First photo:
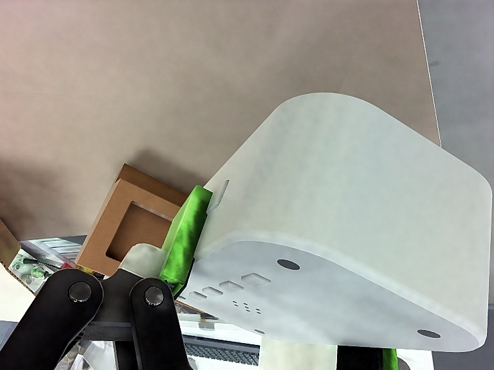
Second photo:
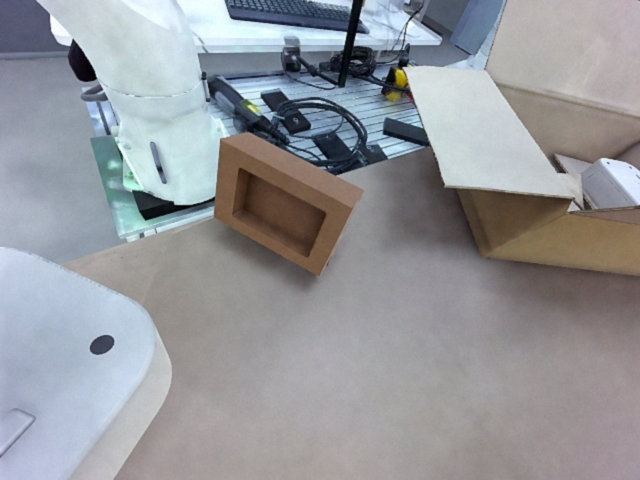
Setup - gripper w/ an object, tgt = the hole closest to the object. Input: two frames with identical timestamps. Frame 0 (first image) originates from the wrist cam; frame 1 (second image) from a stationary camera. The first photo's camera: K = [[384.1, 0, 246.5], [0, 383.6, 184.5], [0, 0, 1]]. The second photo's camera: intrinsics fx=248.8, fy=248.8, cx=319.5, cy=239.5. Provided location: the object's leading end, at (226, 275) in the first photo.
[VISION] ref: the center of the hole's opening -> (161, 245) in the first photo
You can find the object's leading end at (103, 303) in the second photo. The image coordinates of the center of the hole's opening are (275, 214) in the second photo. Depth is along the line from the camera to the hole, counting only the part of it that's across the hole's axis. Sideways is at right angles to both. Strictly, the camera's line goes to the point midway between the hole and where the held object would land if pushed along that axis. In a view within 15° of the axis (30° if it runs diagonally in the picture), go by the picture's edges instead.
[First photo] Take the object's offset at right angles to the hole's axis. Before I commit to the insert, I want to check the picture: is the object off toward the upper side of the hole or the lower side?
It's off toward the lower side in the picture.
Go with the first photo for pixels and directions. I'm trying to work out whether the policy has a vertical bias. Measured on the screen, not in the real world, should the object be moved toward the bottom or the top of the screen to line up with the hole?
Top
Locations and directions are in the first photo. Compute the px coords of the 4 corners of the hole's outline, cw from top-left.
(131, 199), (212, 237), (190, 290), (104, 255)
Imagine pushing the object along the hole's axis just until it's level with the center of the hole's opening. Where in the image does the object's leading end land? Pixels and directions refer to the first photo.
(168, 262)
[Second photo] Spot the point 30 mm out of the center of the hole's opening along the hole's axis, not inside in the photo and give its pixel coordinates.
(253, 232)
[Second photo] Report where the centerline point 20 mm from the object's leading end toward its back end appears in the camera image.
(50, 352)
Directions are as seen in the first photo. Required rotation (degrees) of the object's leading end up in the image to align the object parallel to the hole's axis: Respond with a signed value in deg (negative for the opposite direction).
+12
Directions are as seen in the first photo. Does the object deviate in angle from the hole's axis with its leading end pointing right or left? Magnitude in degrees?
3 degrees right
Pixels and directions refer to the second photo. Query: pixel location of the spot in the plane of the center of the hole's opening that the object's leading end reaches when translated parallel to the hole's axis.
(266, 197)
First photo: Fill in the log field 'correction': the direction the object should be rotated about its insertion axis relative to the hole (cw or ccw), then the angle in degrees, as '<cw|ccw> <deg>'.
ccw 3
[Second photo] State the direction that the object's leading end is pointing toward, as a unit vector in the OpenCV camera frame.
[0.30, -0.66, 0.69]
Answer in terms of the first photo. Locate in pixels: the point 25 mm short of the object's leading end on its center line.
(244, 269)
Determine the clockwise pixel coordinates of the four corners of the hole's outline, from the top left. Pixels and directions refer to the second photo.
(238, 166), (327, 212), (307, 258), (231, 216)
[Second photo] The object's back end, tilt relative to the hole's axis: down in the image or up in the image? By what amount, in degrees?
11 degrees down
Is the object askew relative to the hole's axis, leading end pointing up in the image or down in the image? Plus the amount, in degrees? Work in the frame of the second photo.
11 degrees up
